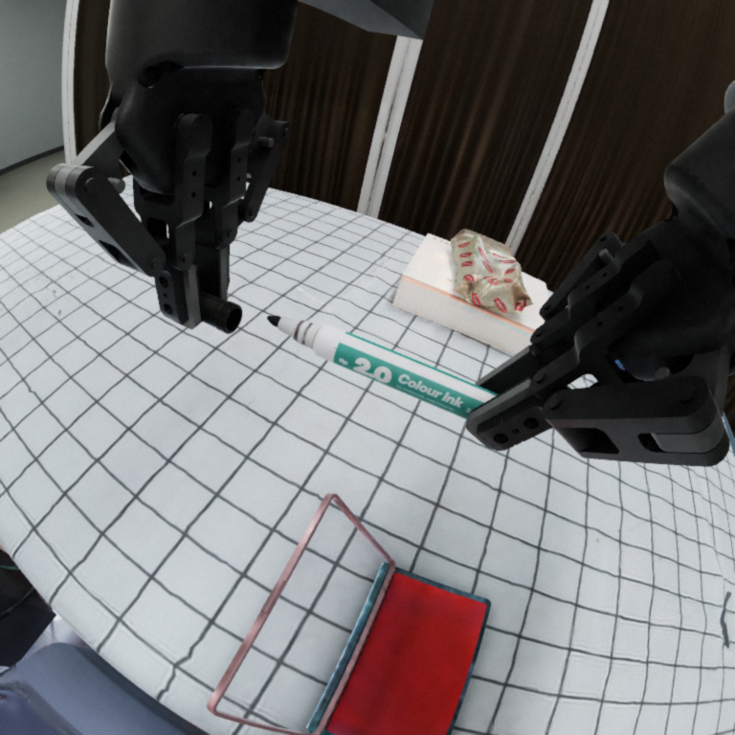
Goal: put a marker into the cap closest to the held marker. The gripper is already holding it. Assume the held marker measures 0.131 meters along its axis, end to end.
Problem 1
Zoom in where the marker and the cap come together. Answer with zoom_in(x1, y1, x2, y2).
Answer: zoom_in(210, 240, 350, 380)
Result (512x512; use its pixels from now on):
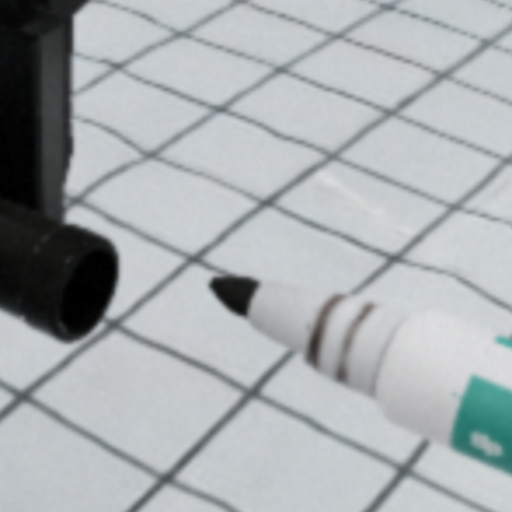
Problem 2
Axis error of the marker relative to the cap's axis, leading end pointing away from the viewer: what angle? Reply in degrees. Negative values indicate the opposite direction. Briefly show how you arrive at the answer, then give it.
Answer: Leading end at (210, 282)
30 mm back along its center line: (403, 362)
If it were straight, that would be at (401, 362)
The difference has a component of 1.9 px away from the viewer
At about 2.21 px/mm, that's 1.9 / 2.21 = 0.9 mm
Its rear end leans asin(0.9 / 30) = 2° that way, so its leading end points toward the viewer
Answer: -2
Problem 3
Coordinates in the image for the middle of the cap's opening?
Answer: (88, 291)
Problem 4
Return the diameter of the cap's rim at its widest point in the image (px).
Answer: 91
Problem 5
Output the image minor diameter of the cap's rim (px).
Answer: 45
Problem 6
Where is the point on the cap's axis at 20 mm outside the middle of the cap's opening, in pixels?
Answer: (203, 341)
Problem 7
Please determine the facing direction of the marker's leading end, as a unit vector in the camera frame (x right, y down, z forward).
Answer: [-0.92, -0.38, 0.12]
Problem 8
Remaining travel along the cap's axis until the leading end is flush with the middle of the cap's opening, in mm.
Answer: 16.9 mm
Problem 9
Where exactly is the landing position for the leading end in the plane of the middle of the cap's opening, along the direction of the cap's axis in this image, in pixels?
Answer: (114, 242)
